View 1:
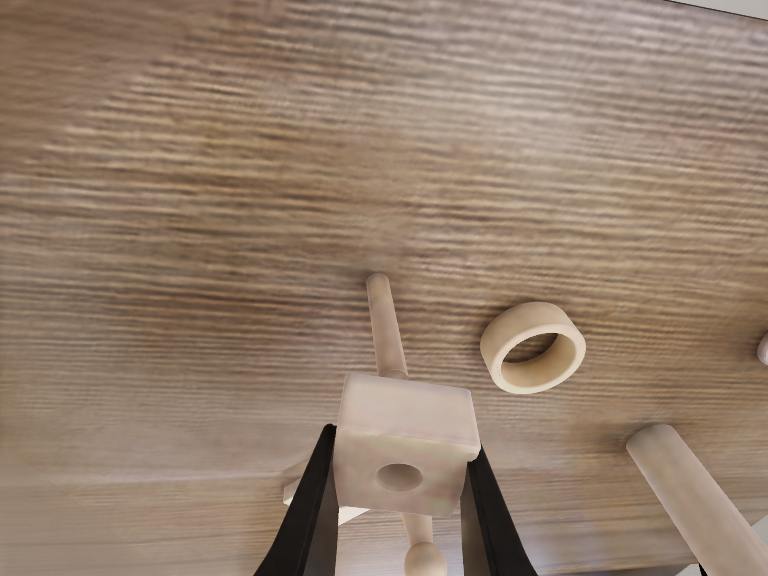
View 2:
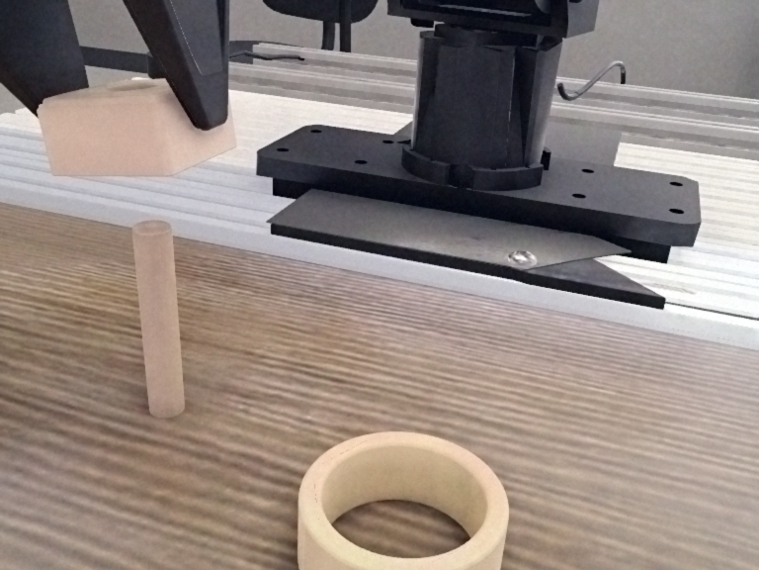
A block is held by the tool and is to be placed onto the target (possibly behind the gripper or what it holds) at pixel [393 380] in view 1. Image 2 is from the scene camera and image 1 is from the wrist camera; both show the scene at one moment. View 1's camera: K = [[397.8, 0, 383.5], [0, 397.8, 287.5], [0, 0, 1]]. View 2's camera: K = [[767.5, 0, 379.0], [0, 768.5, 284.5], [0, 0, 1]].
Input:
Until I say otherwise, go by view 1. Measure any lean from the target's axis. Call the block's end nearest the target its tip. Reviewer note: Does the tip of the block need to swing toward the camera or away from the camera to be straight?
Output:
The tip needs to swing 4° toward the camera.
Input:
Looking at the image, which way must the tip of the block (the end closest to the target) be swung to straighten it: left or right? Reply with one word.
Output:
left
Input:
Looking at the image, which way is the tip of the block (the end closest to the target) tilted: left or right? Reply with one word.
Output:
right
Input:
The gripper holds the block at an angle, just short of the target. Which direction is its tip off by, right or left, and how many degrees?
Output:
Right, 8 degrees
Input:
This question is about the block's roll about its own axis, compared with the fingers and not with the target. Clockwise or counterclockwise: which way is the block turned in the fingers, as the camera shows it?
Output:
clockwise
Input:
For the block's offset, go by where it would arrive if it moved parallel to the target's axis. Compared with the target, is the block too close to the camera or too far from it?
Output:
Too close
